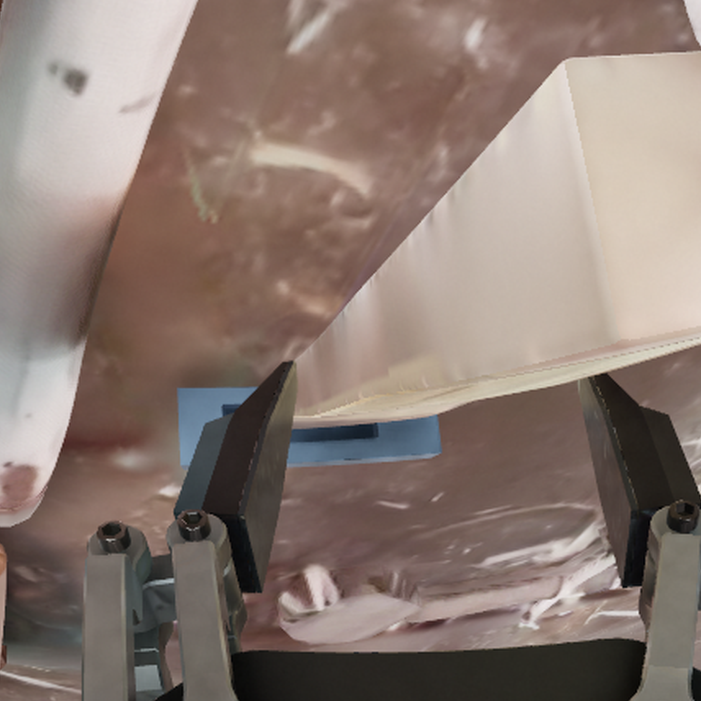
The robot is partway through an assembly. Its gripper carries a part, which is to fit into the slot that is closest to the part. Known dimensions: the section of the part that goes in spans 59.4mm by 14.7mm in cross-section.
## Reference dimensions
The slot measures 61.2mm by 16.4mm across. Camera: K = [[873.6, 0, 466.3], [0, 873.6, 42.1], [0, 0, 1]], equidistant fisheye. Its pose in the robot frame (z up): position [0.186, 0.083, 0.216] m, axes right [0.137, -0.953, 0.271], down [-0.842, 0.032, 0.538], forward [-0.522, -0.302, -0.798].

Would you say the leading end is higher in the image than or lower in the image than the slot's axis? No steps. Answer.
Higher

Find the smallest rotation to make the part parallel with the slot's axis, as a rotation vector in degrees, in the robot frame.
[0, 6, 0]

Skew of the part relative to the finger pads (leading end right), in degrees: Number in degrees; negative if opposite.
-13.7

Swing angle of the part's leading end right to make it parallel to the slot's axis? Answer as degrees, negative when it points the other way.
+1.0

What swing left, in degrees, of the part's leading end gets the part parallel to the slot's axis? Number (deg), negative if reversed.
-1.0

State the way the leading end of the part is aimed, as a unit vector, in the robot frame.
[-0.85, 0.00, -0.52]

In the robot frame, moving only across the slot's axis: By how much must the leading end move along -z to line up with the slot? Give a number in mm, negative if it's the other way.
-2.2

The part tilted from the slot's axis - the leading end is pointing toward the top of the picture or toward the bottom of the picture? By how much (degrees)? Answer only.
5.7° up

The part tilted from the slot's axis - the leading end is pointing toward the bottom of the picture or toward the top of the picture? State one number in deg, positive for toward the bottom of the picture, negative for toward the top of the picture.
-5.7

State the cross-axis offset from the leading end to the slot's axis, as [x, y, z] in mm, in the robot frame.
[-1.0, 19.3, 2.2]

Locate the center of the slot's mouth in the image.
[300, 422]

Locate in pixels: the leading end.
[351, 407]

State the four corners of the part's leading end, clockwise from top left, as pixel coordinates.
[273, 394], [423, 382], [428, 417], [276, 430]

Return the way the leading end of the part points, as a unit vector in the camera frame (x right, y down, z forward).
[-0.26, 0.44, 0.86]

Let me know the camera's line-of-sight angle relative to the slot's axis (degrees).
8.1

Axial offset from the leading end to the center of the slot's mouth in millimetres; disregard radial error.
Unclear when looking along the axis: roughly 0 to 28 mm. A look from the side would settle it.

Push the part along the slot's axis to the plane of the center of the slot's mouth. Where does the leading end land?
[347, 411]

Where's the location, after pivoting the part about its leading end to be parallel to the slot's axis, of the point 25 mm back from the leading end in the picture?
[359, 397]
